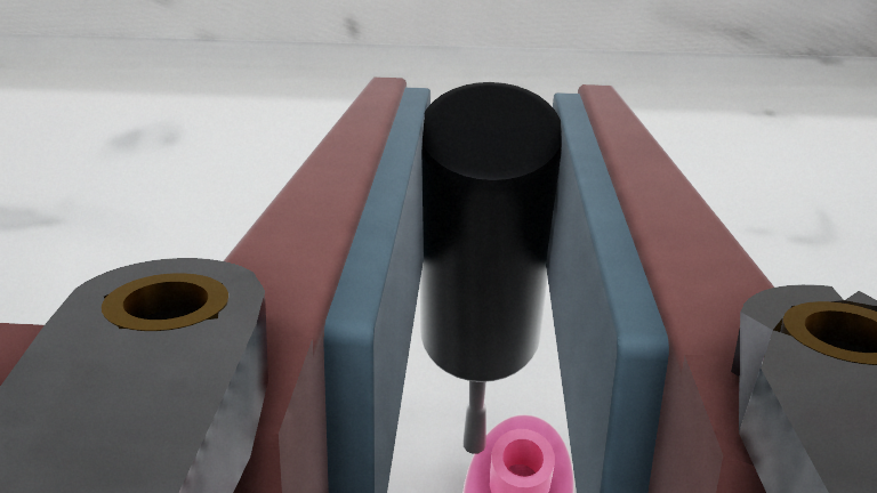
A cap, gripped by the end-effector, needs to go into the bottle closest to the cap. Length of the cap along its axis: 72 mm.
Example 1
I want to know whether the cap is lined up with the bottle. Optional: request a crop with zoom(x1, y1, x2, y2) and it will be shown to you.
zoom(380, 283, 590, 493)
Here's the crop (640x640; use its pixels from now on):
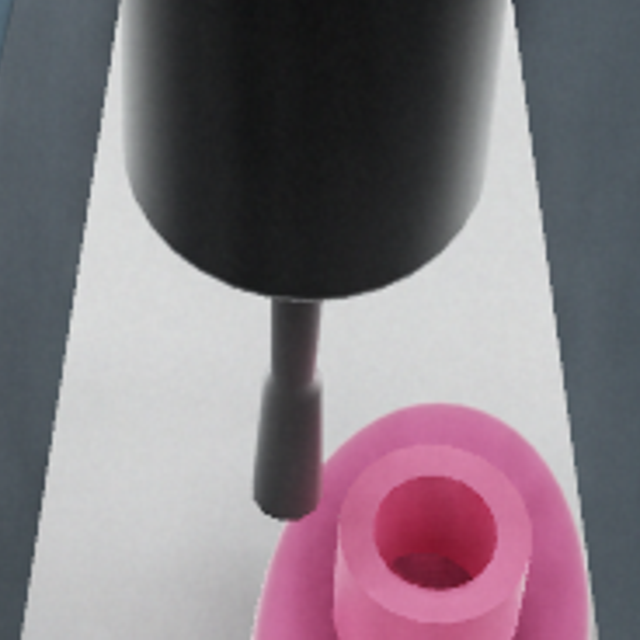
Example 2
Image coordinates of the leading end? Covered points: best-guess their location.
x=286, y=488
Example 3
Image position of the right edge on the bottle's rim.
x=497, y=538
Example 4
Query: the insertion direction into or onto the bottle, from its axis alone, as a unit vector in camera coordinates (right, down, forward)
[0.01, 0.62, 0.78]
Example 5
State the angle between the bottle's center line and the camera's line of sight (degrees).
26
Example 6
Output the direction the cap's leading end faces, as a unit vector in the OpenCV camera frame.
[0.01, 0.64, 0.77]
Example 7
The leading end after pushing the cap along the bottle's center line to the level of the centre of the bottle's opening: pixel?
x=284, y=549
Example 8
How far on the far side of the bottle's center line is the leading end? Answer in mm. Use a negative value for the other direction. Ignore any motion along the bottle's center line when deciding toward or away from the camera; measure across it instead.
-2.1
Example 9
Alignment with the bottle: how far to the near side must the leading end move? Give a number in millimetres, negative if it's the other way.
-2.1
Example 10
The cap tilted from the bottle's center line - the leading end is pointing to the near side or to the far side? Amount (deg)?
1° to the near side
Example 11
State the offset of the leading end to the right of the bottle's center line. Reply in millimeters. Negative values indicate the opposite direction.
-8.5
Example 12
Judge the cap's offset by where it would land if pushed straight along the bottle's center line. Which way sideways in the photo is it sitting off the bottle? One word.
left
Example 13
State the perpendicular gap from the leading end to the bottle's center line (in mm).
8.8
